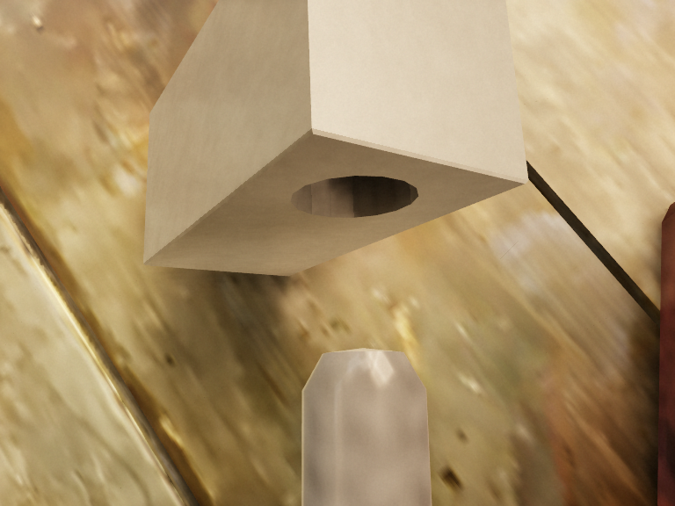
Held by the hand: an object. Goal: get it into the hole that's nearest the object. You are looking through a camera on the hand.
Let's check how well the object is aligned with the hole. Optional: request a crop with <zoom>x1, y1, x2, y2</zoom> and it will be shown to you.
<zoom>130, 96, 540, 506</zoom>
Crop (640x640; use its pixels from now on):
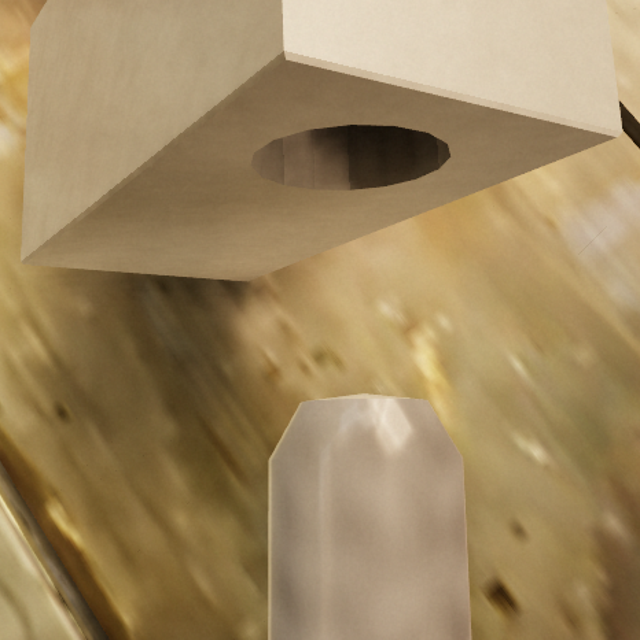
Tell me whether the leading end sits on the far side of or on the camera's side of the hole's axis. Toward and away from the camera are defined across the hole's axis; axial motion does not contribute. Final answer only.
Far side
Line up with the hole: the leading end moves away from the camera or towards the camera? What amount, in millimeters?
Towards, 6.4 mm
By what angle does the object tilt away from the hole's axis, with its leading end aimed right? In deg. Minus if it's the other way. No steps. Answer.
1.5
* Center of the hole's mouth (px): (350, 161)
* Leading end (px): (364, 393)
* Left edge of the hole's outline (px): (250, 166)
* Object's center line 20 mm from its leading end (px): (368, 561)
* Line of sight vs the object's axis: 86.8°
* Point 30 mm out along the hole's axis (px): (362, 402)
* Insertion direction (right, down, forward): [-0.04, -0.97, 0.23]
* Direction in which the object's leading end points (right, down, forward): [-0.01, -0.97, 0.22]
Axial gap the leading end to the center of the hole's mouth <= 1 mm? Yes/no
No
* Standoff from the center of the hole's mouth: 28.6 mm
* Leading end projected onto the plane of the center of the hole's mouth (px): (353, 176)
